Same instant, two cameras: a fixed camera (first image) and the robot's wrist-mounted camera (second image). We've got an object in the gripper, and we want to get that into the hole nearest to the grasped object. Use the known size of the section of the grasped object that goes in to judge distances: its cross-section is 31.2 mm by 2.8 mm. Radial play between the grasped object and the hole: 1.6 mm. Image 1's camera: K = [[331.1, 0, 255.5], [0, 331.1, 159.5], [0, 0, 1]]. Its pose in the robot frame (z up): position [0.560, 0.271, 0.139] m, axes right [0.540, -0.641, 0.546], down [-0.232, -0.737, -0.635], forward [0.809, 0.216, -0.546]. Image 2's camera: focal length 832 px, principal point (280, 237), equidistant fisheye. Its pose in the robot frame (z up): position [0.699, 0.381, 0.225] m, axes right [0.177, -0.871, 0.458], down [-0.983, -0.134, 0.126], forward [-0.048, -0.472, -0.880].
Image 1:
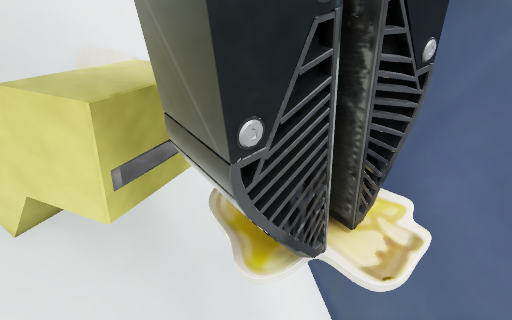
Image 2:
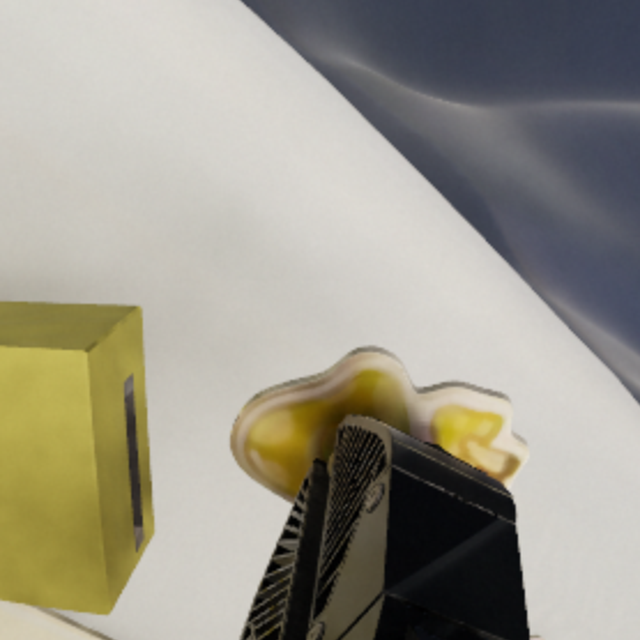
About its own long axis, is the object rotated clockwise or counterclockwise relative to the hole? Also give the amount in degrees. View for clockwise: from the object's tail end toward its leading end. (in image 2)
Counterclockwise, 12°

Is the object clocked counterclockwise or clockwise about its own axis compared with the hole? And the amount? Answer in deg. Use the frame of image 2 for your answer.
Counterclockwise, 12°

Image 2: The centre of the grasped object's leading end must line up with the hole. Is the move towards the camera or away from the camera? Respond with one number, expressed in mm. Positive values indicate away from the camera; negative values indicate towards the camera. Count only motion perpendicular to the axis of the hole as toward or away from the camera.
-9

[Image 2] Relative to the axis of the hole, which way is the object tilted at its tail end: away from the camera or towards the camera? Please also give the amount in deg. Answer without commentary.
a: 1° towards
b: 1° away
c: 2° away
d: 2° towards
d

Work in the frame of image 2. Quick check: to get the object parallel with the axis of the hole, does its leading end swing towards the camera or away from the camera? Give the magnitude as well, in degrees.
Towards, 2°

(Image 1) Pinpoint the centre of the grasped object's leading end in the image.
(213, 192)

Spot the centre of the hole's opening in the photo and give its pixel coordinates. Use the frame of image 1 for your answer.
(157, 155)

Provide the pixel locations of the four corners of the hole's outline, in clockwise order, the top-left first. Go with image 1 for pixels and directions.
(119, 167), (185, 131), (186, 146), (122, 185)

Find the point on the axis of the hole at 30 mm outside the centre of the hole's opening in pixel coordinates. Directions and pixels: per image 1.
(235, 174)

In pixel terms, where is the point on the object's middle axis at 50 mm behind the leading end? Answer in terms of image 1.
(363, 225)

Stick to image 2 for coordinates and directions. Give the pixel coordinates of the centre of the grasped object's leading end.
(230, 441)

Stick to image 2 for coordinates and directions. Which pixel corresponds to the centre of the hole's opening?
(134, 465)

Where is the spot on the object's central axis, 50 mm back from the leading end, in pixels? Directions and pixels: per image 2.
(450, 448)

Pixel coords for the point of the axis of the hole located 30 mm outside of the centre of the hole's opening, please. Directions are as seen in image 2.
(267, 473)

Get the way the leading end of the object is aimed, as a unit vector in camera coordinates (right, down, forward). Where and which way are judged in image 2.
[-0.99, 0.00, 0.16]

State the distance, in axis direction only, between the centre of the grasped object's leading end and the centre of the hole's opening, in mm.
20 mm

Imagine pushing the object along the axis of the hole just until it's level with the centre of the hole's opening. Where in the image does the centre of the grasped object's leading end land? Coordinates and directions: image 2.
(146, 436)

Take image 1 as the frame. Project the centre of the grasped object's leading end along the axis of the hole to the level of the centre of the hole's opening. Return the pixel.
(165, 179)
